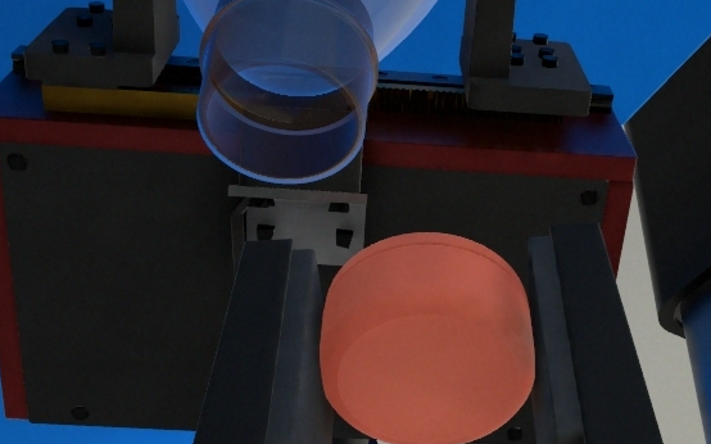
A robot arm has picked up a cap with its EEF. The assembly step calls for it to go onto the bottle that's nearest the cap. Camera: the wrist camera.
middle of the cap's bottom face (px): (426, 310)
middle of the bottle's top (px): (281, 124)
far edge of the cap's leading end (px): (417, 382)
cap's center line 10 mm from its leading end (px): (427, 357)
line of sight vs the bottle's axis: 42°
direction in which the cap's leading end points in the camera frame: [0.00, -0.63, 0.78]
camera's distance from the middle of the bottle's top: 16.6 cm
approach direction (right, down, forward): [0.00, -0.76, 0.65]

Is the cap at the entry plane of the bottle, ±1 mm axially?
no
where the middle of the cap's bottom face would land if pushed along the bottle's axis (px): (426, 191)
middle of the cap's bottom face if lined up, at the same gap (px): (266, 244)
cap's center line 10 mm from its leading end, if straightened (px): (426, 365)

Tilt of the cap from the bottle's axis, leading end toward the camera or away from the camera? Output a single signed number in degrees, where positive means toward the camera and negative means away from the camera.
-10

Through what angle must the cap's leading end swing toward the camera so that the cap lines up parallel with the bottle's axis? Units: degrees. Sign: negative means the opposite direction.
+10

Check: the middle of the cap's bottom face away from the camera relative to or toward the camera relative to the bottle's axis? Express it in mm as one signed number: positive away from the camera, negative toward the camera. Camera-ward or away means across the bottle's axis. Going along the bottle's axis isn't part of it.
+12.3
